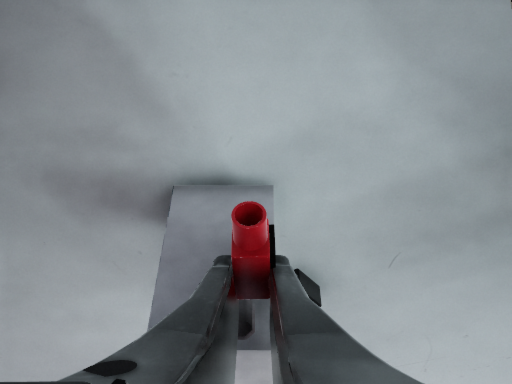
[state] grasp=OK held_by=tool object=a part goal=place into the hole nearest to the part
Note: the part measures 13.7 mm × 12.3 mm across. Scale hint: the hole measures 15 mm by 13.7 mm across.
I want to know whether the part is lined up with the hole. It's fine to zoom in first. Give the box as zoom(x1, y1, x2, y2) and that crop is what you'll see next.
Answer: zoom(140, 170, 350, 380)
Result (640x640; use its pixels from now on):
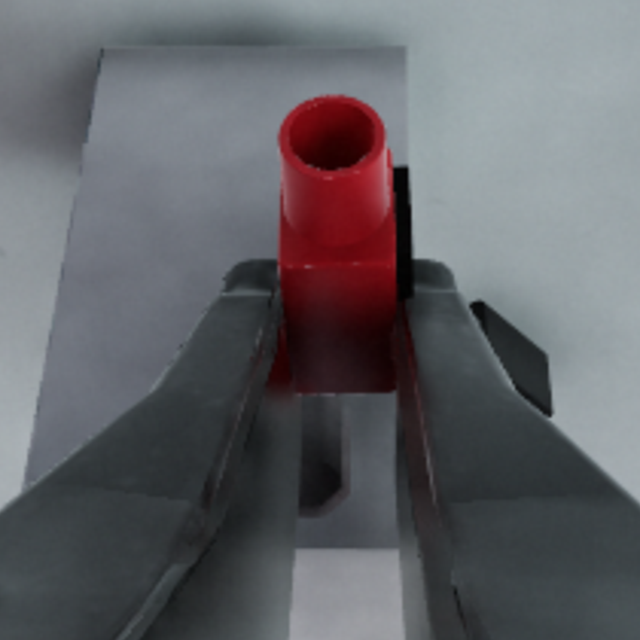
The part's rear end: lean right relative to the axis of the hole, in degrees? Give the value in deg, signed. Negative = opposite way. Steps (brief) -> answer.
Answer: Leading end at [352, 334]
30 mm back along its center line: [342, 157]
If it were straight, that would be at [348, 153]
The difference has a component of 6.1 px left
At about 11.51 px/mm, that's 6.1 / 11.51 = 0.5 mm
Its rear end leans asin(0.5 / 30) = 1° that way, so its leading end points right
=> -1
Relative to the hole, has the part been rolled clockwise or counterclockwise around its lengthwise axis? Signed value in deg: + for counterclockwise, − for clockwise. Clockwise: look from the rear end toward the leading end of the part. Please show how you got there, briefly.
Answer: Across its leading end, its midline runs from [292, 336] to [412, 333]
Matched to the hole, that would run from [292, 335] to [412, 334]
So it's rolled about 1° counterclockwise
=> +1
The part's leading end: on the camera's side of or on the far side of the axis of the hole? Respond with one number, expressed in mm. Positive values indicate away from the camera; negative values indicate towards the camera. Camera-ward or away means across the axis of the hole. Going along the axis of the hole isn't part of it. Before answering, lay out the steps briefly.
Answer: Leading end at [352, 334], hole at [281, 444]
Gap along the axis ≈ 19.9 mm
Pushed straight in, it lands at [354, 426]
Its miss has a component of 12.2 px away from the camera
Scale that way ≈ 8.13 px/mm
Offset = 12.2 / 8.13 = 1.5 mm
=> +1.5
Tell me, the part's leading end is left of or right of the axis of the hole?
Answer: Right
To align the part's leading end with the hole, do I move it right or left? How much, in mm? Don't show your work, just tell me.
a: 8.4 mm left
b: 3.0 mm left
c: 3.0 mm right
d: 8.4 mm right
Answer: a
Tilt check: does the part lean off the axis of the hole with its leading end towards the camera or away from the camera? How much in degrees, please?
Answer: Away, 1°
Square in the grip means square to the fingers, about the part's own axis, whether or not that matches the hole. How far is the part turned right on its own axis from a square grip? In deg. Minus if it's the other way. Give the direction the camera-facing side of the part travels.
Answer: +1
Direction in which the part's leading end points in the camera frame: [0.03, 0.66, 0.75]
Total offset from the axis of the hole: 8.5 mm
